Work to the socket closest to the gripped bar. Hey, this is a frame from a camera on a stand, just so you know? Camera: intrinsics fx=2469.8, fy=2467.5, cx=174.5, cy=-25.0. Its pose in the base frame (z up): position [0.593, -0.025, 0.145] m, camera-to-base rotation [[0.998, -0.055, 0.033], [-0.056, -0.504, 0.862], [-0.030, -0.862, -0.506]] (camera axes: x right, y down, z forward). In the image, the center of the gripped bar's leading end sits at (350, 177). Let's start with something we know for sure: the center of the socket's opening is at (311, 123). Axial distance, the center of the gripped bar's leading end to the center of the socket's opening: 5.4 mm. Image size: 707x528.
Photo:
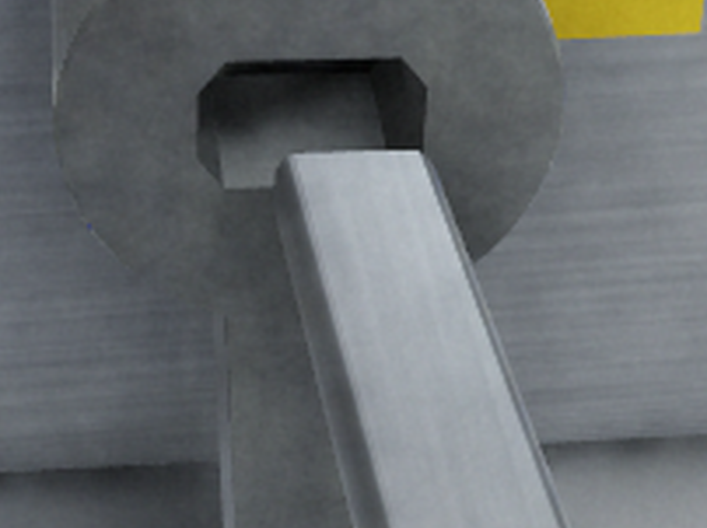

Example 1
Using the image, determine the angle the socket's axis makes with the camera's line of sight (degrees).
34

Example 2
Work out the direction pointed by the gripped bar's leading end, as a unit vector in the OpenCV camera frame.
[-0.09, -0.42, 0.90]

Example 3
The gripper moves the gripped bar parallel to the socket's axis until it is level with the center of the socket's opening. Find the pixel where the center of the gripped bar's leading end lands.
(341, 129)

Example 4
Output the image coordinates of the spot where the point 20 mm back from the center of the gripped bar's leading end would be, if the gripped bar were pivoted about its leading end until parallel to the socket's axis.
(393, 383)

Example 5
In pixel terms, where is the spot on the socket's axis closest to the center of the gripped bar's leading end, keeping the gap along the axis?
(320, 171)

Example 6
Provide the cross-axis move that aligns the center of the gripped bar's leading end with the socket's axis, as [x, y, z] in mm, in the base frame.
[-1.9, 0.0, 0.6]

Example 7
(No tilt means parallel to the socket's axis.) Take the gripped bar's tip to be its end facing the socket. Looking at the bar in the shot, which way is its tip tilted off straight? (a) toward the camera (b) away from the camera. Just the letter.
b

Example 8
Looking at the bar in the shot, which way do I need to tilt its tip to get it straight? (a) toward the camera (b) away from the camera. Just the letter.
a

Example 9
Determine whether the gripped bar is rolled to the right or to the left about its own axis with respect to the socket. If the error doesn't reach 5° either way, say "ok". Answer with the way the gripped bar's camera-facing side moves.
ok

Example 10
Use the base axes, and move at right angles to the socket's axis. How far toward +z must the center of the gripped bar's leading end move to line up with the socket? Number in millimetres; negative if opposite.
0.6

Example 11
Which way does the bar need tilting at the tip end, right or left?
Right

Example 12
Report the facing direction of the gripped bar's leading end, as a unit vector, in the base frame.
[-0.04, 1.00, -0.09]
